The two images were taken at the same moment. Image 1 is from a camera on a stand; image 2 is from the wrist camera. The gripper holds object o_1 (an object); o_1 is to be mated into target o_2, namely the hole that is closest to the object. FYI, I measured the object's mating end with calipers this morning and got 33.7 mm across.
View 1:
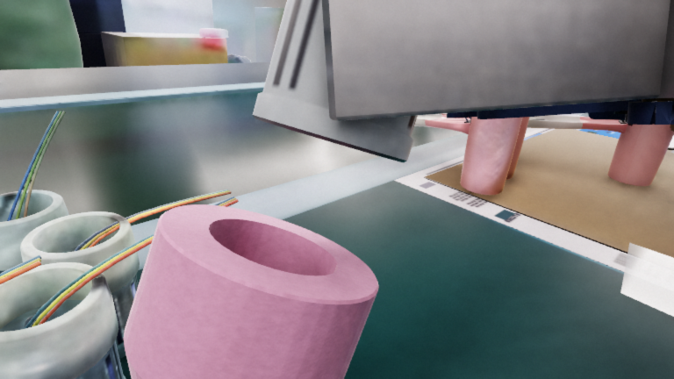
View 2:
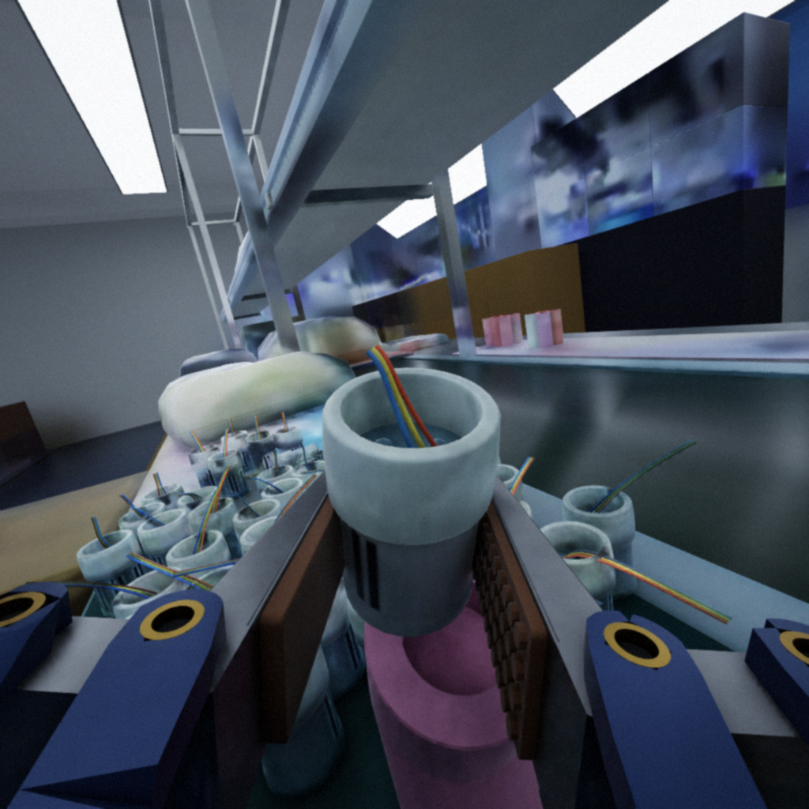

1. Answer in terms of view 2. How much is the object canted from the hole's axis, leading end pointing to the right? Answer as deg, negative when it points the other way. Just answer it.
0
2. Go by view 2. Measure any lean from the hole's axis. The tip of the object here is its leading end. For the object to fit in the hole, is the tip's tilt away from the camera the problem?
No
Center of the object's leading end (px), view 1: (329, 140)
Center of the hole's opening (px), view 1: (275, 244)
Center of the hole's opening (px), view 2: (456, 629)
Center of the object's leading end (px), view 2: (408, 572)
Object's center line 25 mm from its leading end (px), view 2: (409, 504)
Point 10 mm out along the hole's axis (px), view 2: (459, 612)
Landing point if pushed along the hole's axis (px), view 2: (407, 629)
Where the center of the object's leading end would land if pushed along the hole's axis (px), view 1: (284, 268)
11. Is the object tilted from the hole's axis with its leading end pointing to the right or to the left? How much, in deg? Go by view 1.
Right, 3°
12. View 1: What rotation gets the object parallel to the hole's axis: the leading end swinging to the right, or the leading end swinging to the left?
Left
